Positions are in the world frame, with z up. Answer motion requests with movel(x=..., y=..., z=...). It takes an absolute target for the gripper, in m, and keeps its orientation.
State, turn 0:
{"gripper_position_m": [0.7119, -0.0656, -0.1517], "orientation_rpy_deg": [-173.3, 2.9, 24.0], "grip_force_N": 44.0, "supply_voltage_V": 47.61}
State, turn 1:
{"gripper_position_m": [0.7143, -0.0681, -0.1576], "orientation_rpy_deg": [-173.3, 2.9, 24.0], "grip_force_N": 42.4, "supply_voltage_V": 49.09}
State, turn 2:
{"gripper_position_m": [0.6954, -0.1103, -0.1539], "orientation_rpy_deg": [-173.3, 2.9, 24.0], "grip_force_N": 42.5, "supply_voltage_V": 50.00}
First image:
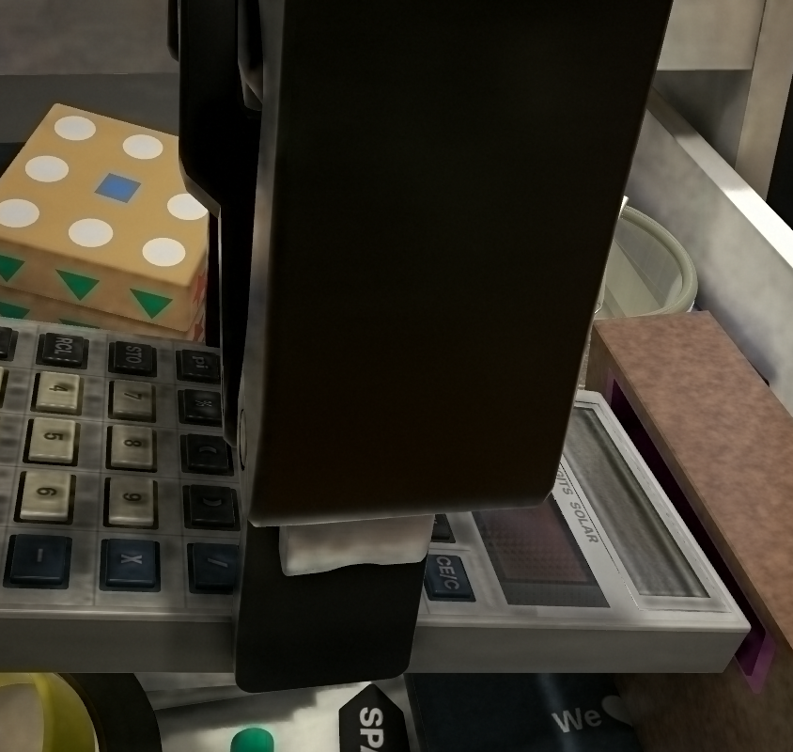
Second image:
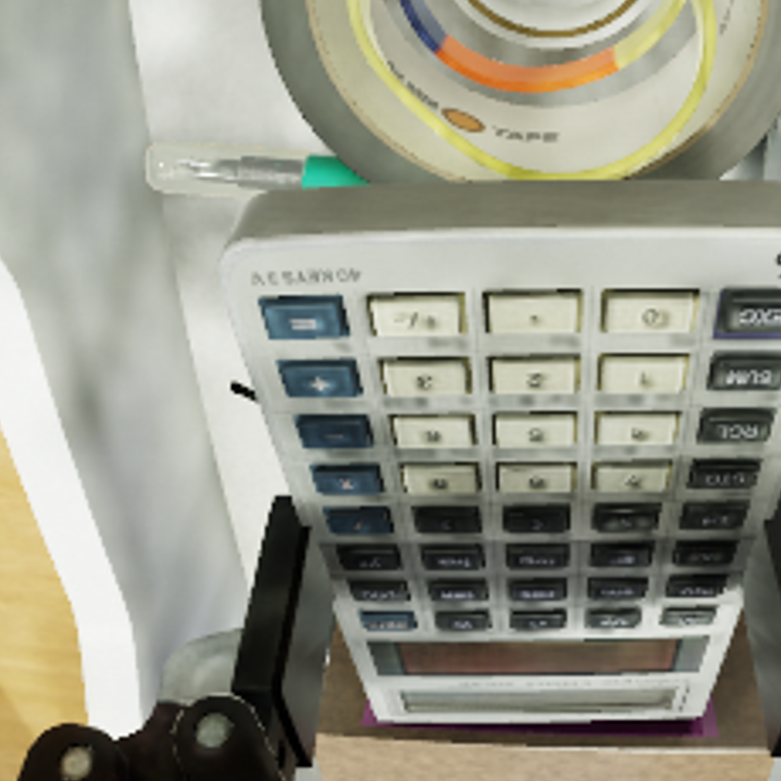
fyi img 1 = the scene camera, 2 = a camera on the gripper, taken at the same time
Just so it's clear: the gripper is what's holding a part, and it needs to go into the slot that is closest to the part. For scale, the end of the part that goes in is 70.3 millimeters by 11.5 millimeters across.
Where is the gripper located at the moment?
[0.6954, -0.1103, -0.1539]

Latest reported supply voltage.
50.00 V
